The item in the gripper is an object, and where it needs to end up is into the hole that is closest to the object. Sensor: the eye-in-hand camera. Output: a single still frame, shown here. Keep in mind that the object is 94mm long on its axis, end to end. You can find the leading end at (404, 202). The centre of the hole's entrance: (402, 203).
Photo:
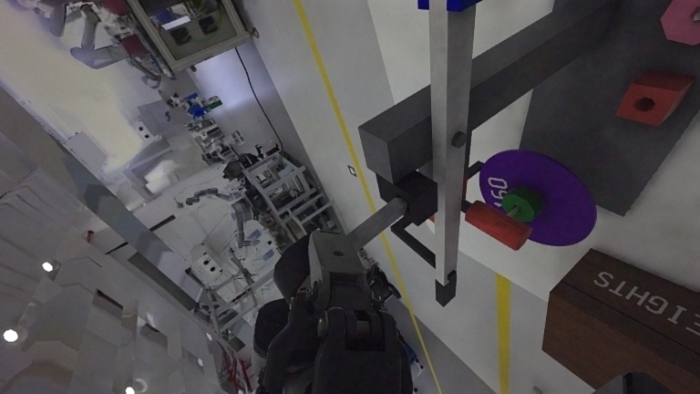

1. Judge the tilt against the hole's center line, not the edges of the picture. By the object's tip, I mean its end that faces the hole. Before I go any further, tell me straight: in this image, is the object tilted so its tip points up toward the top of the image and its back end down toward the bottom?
Yes
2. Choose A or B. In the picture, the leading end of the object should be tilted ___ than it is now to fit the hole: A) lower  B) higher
A
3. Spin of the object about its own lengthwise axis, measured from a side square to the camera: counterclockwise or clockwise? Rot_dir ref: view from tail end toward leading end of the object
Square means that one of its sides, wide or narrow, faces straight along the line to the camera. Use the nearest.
Counterclockwise
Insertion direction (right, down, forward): [0.80, -0.54, 0.28]
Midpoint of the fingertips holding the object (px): (319, 262)
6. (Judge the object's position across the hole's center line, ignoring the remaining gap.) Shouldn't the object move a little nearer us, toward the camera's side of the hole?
No
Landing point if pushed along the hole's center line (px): (407, 200)
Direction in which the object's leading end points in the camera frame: [0.78, -0.56, 0.29]
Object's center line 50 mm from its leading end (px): (345, 248)
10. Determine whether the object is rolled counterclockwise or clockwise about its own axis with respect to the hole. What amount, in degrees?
Hard to tell from this view: probably between 22 degrees clockwise and 12 degrees counterclockwise. I'd look again from closer, or from another side.
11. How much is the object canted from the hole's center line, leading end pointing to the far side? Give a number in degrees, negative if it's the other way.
0
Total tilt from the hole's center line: 2 degrees
